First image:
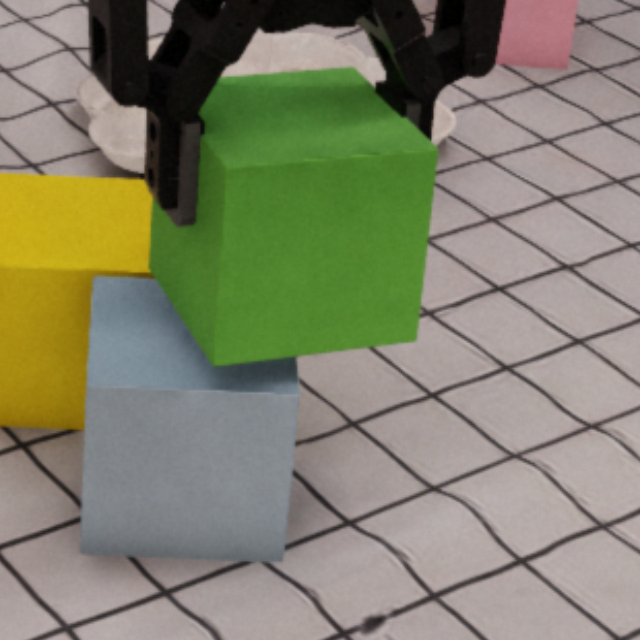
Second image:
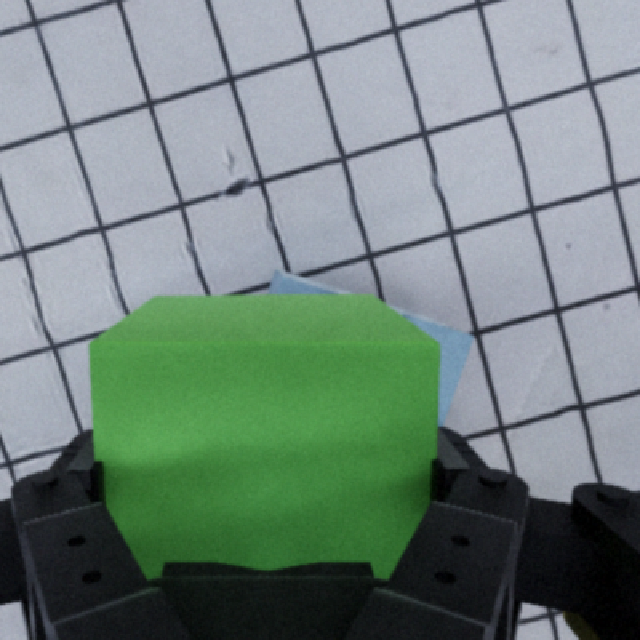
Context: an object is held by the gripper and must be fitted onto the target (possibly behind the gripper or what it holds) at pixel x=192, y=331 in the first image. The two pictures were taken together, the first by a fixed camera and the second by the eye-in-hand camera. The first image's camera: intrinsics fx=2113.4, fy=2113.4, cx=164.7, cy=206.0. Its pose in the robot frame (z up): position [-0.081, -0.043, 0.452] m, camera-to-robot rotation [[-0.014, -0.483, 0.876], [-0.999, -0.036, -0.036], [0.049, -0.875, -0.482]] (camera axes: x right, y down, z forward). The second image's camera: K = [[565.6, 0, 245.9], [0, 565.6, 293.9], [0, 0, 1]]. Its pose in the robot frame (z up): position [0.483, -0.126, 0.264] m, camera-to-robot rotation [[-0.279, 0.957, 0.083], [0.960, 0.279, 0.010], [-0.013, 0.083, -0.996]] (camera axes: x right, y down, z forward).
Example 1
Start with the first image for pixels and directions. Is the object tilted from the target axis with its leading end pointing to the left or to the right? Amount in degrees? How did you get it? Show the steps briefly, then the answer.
Leading end at x=278, y=305
50 mm back along its center line: x=289, y=171
If it were straight, that would be at x=290, y=175
The difference has a component of 0.5 px to the left
At about 3.05 px/mm, that's 0.5 / 3.05 = 0.2 mm
Its tail end leans asin(0.2 / 50) = 0° that way
Answer: 0°

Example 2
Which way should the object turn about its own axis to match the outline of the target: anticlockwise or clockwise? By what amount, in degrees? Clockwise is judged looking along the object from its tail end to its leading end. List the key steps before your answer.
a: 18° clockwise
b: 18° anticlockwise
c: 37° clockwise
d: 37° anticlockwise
Across its leading end, its midline runs from x=178, y=316 to x=375, y=294
Matched to the target, that would run from x=173, y=300 to x=383, y=310
So it's rolled about 18° anticlockwise
Answer: a

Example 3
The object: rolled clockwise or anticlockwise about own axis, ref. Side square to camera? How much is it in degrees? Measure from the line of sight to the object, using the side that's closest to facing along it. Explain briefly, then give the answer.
Across its leading end, its midline runs from x=178, y=316 to x=375, y=294
Square to the camera, that would run from x=173, y=296 to x=384, y=314
So it's rolled about 23° anticlockwise
Answer: Anticlockwise, 23°

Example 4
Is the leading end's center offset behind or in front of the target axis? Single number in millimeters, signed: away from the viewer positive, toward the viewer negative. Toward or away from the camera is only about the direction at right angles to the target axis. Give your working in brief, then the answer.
The first image: leading end at x=278, y=305, target at x=192, y=331
The second image: leading end at x=264, y=398, target at x=347, y=401
Let g be the gap along the axis, d the offset away from the first image's camera, and s the offset to the right in the first image
s ≈ 28.5 mm
In the first image it looks 10.9 mm out along the axis: 0.85 g + 0.53 d - 0.01 s = 10.9
In the second image it looks -23.2 mm across the axis (right is positive): -0.79 d - 0.61 s = -23.2
Solving: g = 8.6 mm, d = 7.4 mm
Answer: 7.4

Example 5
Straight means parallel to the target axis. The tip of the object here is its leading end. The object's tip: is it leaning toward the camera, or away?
toward

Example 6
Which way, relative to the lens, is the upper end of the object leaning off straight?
Away from the lens
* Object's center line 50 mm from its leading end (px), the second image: x=264, y=462
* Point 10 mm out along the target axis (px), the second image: x=352, y=409
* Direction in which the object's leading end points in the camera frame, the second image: [0.03, -0.13, 0.99]
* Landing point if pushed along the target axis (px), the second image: x=263, y=391
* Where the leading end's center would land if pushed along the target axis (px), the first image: x=276, y=326

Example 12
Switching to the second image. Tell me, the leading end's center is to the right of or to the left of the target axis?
Left

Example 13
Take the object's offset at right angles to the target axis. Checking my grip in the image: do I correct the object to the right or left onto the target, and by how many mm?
Right, 26.5 mm
